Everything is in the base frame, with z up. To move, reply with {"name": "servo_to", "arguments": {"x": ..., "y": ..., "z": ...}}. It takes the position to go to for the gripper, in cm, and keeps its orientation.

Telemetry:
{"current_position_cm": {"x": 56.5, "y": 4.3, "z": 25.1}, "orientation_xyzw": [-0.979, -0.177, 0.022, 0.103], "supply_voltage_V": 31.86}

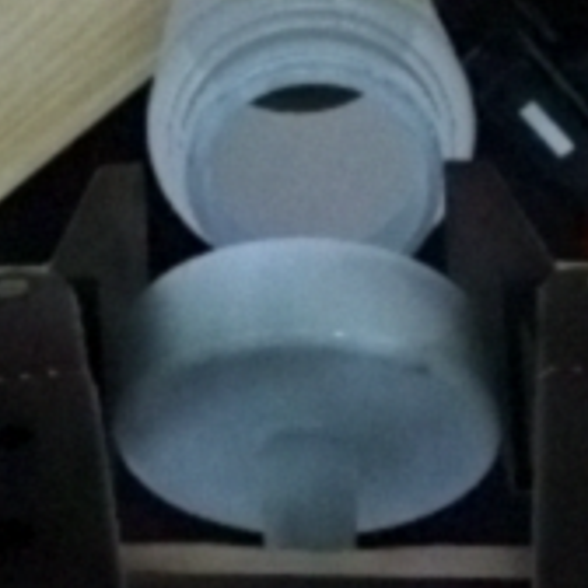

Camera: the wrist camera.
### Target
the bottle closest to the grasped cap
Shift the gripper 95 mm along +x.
{"name": "servo_to", "arguments": {"x": 66.0, "y": 4.3, "z": 25.1}}
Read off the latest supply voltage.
31.86 V
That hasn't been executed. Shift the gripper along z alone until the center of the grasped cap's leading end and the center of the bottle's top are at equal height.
{"name": "servo_to", "arguments": {"x": 56.5, "y": 4.3, "z": 22.6}}
